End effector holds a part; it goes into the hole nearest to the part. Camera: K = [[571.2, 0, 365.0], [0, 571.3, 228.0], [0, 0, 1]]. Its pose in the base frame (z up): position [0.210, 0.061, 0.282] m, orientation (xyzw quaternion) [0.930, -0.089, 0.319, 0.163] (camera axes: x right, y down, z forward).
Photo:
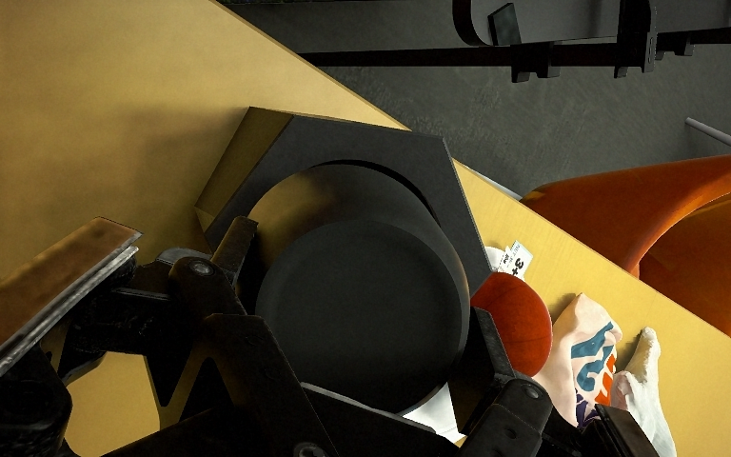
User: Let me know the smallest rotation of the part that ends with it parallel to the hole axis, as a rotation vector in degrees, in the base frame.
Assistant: [3, -3, 3]
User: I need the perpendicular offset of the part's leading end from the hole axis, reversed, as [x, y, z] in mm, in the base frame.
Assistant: [3.1, -0.8, 2.3]
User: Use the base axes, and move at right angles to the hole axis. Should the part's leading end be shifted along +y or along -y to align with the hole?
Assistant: -y
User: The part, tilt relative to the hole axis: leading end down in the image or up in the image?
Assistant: down
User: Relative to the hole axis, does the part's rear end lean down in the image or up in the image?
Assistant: up
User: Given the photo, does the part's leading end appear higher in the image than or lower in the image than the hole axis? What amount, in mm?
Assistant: higher, 0.5 mm
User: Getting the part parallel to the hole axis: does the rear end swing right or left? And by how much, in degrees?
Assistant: left, 3 deg
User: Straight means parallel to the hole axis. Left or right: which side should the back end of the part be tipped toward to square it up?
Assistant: Left
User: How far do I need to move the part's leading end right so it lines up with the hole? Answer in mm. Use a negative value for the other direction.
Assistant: +3.9
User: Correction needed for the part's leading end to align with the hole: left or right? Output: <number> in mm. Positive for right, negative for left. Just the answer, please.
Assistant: +3.9
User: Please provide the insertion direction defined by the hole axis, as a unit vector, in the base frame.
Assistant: [0.57, -0.18, -0.81]
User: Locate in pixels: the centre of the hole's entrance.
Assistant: [350, 253]
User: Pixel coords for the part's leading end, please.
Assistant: [342, 269]
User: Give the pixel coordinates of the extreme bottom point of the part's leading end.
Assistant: [343, 371]
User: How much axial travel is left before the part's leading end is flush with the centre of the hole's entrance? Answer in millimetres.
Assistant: Can't tell exactly from nearly end-on: roughly 18 to 44 mm. A look from the side would settle it.
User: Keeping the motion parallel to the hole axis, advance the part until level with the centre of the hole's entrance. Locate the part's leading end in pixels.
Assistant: [341, 252]
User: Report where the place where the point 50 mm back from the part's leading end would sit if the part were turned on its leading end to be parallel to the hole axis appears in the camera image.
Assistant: [343, 312]
